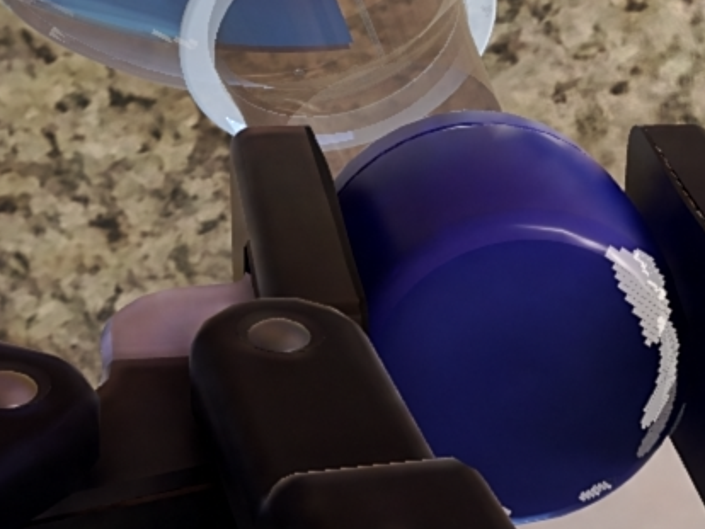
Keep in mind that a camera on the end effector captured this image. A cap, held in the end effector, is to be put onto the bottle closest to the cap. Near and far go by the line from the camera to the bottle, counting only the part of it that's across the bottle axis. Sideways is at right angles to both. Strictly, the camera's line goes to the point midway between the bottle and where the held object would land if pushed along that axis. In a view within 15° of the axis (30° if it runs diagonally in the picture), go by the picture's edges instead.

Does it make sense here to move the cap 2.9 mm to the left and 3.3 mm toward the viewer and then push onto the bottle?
Not yet. Swing the cap's back end 22° away from the viewer, pivoting on its leading end. Then make that move, and slide it straight on.

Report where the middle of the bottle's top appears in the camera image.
(387, 155)

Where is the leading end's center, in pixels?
(463, 257)

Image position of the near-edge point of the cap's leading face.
(405, 117)

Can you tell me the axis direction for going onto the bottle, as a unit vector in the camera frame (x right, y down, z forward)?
[-0.16, -0.58, 0.80]

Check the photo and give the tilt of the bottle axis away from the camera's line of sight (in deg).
47

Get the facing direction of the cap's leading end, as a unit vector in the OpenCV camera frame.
[-0.03, -0.26, 0.96]

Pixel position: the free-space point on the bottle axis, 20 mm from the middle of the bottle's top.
(451, 315)

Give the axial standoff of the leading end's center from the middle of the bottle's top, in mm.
11.9

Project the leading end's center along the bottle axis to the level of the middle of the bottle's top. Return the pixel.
(425, 166)

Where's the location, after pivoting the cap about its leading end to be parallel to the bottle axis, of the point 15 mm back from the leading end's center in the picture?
(518, 388)
